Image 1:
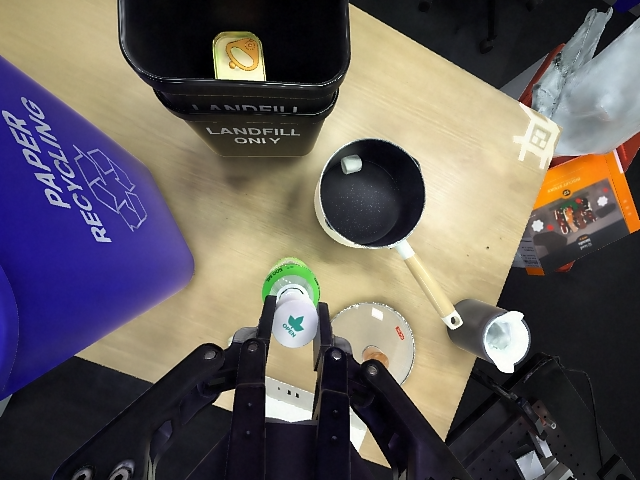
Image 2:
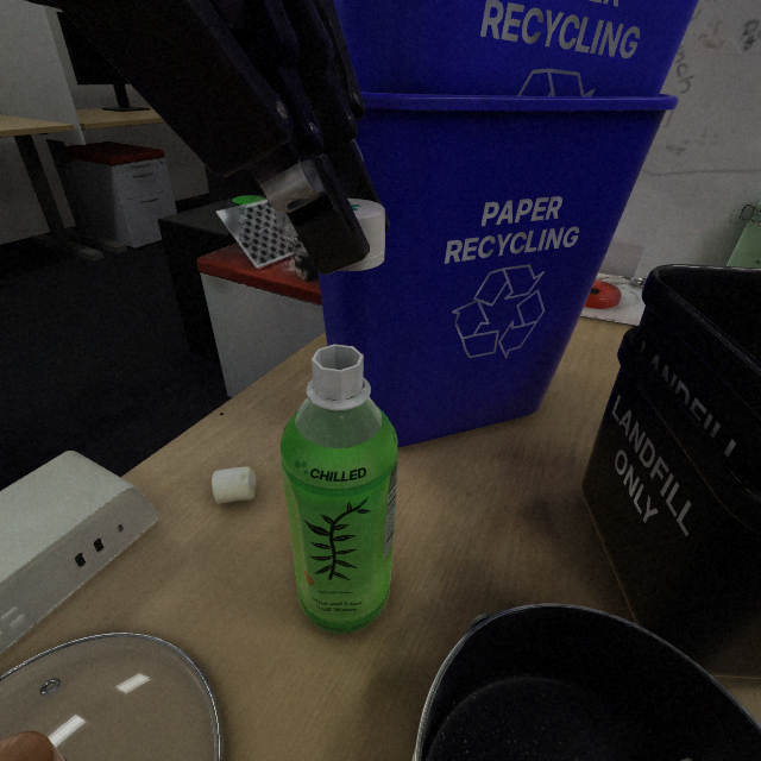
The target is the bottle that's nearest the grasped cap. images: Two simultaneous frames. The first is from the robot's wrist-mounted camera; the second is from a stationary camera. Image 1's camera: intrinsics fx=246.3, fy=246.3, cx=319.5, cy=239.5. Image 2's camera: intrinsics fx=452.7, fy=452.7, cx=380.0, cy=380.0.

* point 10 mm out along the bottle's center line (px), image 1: (293, 308)
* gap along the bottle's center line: 4.9 cm
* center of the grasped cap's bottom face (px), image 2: (348, 258)
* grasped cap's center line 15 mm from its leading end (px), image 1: (295, 321)
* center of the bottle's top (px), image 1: (292, 305)
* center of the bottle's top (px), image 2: (337, 357)
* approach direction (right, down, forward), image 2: [-0.03, 0.82, 0.57]
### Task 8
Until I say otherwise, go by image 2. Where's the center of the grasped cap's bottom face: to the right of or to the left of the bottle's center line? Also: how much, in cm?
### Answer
right, 0.6 cm
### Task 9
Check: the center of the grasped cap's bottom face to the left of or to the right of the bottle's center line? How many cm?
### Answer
right, 0.6 cm
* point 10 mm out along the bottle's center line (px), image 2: (337, 339)
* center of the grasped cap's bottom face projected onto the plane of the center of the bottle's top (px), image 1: (292, 299)
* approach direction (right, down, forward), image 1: [-0.13, 0.02, 0.99]
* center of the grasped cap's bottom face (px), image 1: (294, 314)
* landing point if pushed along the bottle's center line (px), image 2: (349, 358)
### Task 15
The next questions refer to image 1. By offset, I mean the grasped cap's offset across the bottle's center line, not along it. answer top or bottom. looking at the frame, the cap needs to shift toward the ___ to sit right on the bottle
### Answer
bottom
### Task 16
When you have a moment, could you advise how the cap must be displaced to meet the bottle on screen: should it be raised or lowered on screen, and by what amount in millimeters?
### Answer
Lowered, 6 mm
